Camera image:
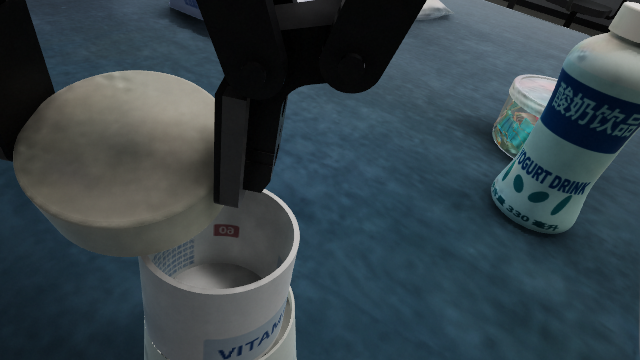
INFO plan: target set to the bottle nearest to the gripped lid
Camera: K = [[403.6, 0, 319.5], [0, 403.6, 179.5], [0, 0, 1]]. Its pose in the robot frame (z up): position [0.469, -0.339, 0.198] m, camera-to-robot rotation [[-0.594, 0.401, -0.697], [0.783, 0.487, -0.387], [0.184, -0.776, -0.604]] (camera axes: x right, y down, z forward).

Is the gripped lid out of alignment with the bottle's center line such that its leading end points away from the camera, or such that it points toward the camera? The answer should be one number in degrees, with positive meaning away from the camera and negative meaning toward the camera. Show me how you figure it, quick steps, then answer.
If it were straight, the gripped lid would be seen about 52° from end-on
It's seen about 37° from end-on
Its tail end leans 52 - 37 = 15° toward the camera, so its leading end points away from the camera
Answer: +15
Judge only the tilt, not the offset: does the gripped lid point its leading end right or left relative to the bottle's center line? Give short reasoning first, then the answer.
Leading end at [143, 177]
10 mm back along its center line: [136, 157]
If it were straight, that would be at [140, 150]
The difference has a component of 3.4 px left
At about 3.77 px/mm, that's 3.4 / 3.77 = 0.9 mm
Its tail end leans asin(0.9 / 10) = 5° that way, so its leading end points right
Answer: right
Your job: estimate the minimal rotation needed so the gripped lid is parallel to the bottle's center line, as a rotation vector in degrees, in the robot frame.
[10, -14, 0]
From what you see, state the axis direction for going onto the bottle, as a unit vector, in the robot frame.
[0.00, 0.00, -1.00]
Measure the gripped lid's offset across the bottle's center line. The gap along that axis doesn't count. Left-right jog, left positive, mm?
-22.4 mm
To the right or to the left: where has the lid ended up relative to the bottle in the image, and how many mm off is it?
To the left, 22.4 mm
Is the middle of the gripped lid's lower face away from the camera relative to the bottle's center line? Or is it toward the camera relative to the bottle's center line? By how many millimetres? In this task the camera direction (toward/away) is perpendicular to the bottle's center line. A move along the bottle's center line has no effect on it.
away, 16.1 mm
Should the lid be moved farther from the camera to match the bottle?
No
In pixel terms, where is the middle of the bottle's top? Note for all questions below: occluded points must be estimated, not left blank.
[221, 227]
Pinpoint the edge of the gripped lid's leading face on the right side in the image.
[231, 171]
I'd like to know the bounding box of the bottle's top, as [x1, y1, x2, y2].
[135, 178, 299, 294]
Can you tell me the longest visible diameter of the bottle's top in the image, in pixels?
164 px
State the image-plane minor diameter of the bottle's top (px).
116 px
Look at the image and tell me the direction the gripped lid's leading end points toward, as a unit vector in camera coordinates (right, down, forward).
[-0.16, 0.57, 0.81]
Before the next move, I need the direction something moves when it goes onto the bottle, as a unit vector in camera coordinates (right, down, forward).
[-0.18, 0.78, 0.60]
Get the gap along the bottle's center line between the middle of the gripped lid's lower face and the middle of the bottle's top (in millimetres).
7.8 mm
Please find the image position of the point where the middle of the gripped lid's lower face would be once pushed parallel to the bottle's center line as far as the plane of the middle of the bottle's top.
[145, 196]
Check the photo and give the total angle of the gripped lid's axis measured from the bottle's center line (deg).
17°
